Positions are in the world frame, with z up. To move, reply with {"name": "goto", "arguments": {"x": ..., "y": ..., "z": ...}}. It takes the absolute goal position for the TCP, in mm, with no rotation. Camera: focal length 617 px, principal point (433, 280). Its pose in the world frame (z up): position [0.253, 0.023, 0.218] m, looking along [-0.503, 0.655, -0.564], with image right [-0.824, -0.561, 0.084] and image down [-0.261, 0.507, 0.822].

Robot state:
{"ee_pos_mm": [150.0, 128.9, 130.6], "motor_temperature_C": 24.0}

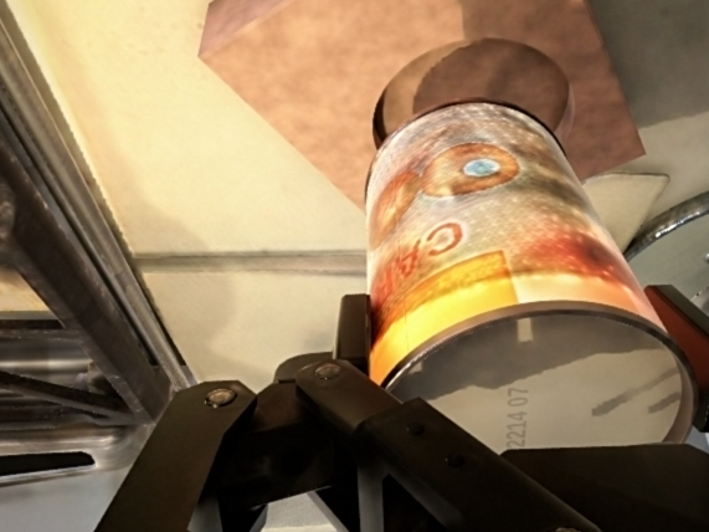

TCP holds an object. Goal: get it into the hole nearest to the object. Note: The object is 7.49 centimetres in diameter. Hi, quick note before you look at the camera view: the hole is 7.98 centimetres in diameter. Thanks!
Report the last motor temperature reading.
24.0 C
